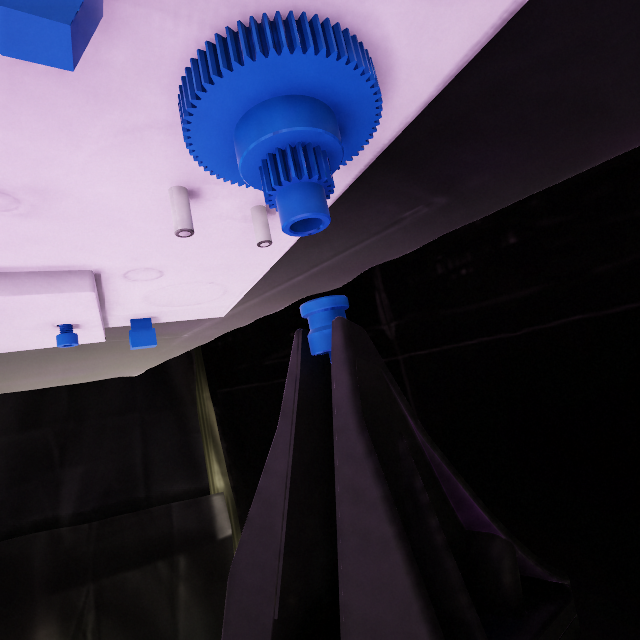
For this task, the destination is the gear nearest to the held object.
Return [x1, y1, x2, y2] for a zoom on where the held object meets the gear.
[250, 190, 440, 380]
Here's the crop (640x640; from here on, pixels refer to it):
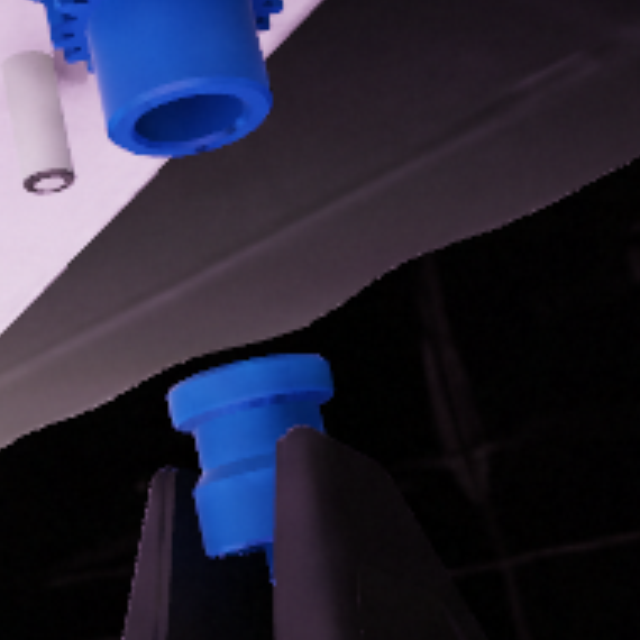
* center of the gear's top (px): (191, 122)
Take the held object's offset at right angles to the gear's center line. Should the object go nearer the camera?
Yes
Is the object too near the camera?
No
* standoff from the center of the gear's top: 23 mm
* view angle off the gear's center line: 66°
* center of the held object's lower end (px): (247, 376)
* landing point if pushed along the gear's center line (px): (195, 129)
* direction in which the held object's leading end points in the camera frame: [-0.21, -0.97, 0.14]
